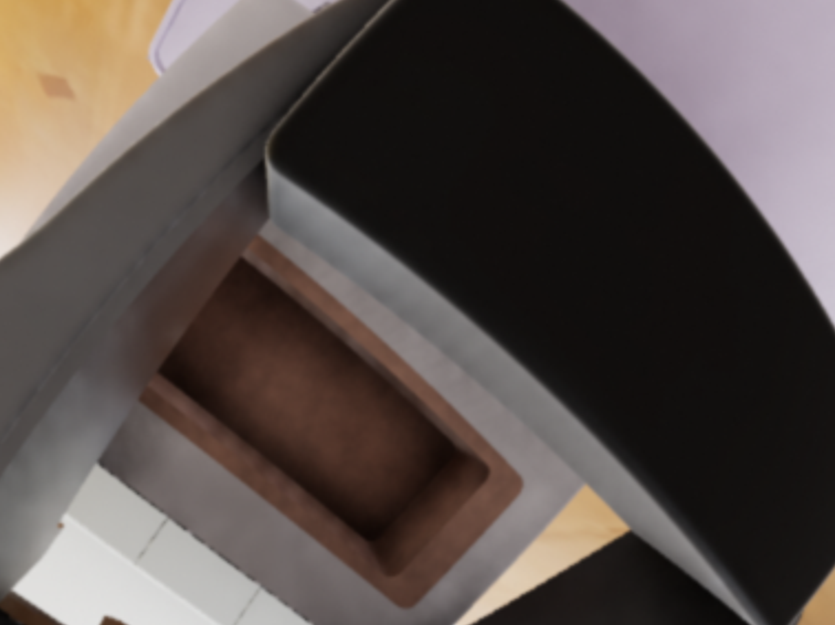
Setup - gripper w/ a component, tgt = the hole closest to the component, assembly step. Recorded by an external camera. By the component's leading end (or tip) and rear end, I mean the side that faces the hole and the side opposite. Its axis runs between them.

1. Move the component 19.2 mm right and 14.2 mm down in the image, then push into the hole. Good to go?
No. That move goes the wrong way. Swing the component's rear end 3 degrees right, pivoting on its leading end. Roll it 4 degrees clockwise, as seen from its rear end. Shift the component 19.2 mm left and 14.2 mm down in the image. Then slide it straight in.
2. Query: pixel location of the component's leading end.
(538, 308)
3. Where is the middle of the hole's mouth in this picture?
(308, 408)
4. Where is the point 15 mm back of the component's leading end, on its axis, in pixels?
(616, 313)
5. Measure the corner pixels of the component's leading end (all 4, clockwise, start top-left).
(391, 63), (735, 402), (633, 534), (261, 218)
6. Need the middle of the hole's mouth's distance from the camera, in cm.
8.5 cm
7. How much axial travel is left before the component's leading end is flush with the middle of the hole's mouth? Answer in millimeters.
Unclear when looking along the axis: roughly 24 to 35 mm. A side view would settle it.
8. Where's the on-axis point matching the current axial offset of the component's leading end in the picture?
(339, 447)
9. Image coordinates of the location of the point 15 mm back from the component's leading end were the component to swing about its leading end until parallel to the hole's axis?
(625, 310)
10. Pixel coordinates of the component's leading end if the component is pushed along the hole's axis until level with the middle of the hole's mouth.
(450, 308)
